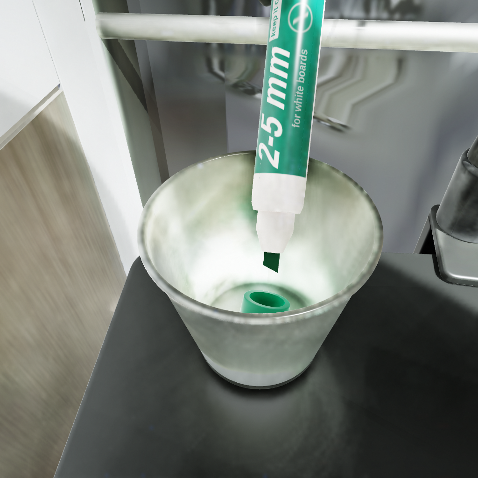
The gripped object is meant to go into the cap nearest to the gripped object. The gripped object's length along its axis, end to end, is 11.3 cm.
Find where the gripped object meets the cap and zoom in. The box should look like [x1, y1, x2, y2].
[200, 180, 390, 370]
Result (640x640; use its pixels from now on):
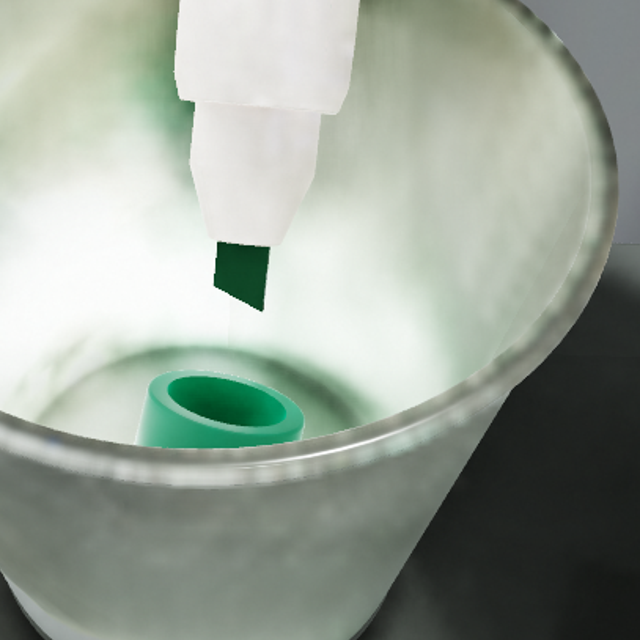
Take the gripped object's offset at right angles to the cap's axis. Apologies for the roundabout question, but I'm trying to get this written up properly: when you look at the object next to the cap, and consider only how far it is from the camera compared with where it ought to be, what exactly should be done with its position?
Move it farther from the camera
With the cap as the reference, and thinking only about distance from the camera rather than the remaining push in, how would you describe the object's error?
Closer to the camera than the target
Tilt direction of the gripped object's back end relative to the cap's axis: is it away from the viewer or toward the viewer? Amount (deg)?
Away, 9°
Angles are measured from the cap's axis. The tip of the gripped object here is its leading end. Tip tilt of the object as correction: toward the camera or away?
As correction, the tip should be tilted 9° away from the camera.
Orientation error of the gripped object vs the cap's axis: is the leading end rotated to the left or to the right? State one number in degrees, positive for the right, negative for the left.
7
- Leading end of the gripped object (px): (243, 308)
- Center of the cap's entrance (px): (226, 400)
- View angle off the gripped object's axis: 82°
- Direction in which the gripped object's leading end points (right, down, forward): [-0.10, 0.99, 0.06]
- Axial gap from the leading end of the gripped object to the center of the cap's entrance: 1.1 cm
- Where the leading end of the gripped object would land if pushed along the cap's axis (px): (219, 416)
